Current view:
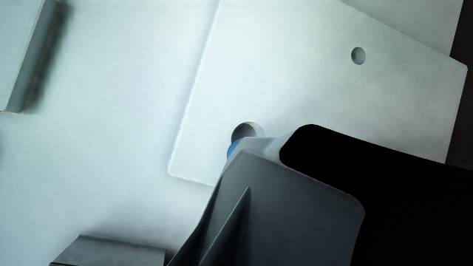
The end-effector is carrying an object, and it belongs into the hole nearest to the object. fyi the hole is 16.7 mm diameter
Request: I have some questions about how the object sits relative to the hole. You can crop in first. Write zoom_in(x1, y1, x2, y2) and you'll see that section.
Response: zoom_in(180, 110, 290, 220)
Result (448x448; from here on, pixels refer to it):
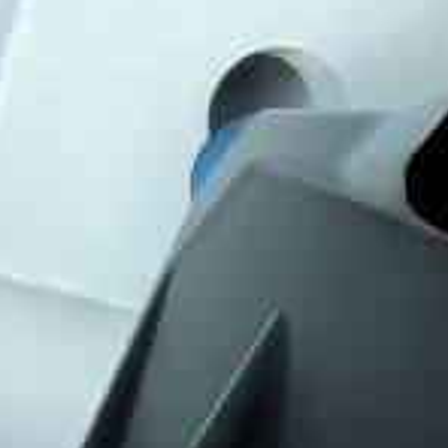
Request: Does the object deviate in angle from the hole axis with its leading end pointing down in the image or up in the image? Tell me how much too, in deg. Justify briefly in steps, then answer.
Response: Leading end at (259, 183)
10 mm back along its center line: (284, 199)
If it were straight, that would be at (285, 195)
The difference has a component of 4.0 px down in the image
At about 10.09 px/mm, that's 4.0 / 10.09 = 0.4 mm
Its back end leans asin(0.4 / 10) = 2° that way, so its leading end points up in the image
So: 2° up
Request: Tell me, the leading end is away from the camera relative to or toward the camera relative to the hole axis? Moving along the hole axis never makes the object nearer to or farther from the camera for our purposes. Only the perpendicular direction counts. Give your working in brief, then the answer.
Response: Leading end at (259, 183), hole at (282, 121)
Gap along the axis ≈ 1.2 mm
Pushed straight in, it lands at (256, 182)
Its miss has a component of 6.7 px toward the camera
Scale that way ≈ 8.6 px/mm
Offset = 6.7 / 8.6 = 0.8 mm
So: Toward
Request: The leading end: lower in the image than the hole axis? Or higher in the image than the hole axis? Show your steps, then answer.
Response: Leading end at (259, 183), hole at (282, 121)
Gap along the axis ≈ 1.2 mm
Pushed straight in, it lands at (256, 182)
Its miss has a component of 65.5 px down in the image
Scale that way ≈ 8.89 px/mm
Offset = 65.5 / 8.89 = 7.4 mm
So: Lower
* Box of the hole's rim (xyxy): [208, 47, 353, 196]
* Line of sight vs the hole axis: 16°
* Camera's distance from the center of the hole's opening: 9.7 cm
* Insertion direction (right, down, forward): [-0.22, -0.01, 0.98]
